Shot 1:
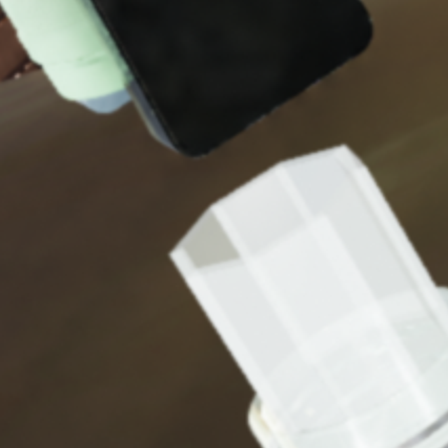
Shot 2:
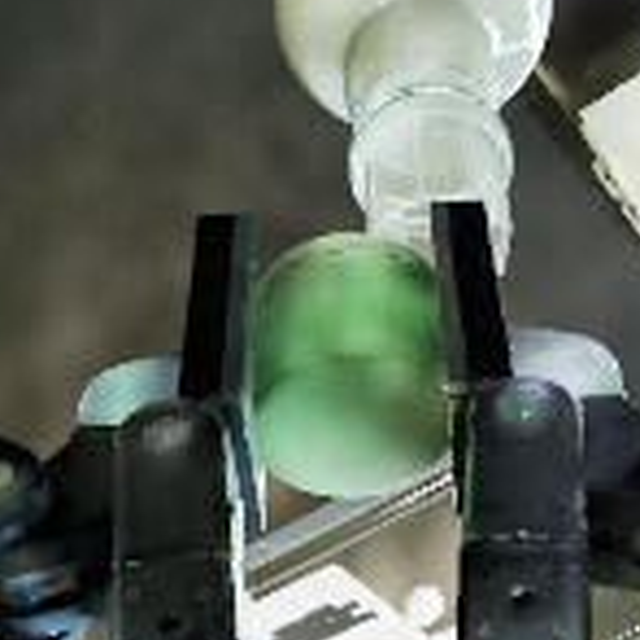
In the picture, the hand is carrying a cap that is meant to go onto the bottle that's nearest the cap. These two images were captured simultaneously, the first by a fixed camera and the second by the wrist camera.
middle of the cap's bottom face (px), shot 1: [173, 25]
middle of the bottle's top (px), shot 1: [265, 210]
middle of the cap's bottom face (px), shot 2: [349, 307]
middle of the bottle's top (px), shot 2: [439, 248]
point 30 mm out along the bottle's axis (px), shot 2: [453, 397]
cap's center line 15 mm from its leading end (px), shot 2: [350, 386]
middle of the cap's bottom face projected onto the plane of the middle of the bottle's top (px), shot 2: [347, 232]
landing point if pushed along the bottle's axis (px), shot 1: [257, 164]

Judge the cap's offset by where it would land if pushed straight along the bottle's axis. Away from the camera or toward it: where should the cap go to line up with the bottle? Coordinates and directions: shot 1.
Toward it
